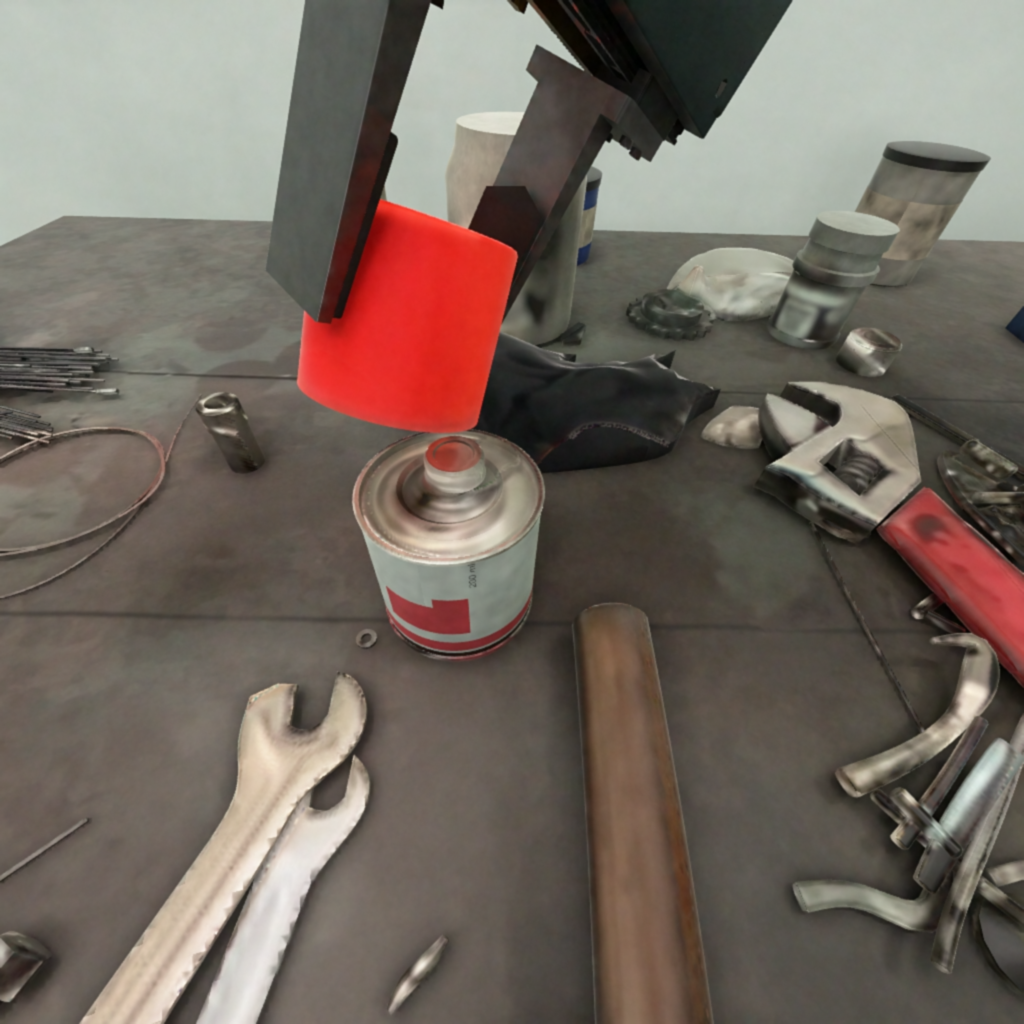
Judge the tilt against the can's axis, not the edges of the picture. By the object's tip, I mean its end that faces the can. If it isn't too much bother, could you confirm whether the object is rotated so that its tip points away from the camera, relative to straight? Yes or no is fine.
No
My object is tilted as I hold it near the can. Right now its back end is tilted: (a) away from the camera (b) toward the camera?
a
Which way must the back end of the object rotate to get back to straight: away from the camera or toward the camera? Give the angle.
Toward the camera, 19°
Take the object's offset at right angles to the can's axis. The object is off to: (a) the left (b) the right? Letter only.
a
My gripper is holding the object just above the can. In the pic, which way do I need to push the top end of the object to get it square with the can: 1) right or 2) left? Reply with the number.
2
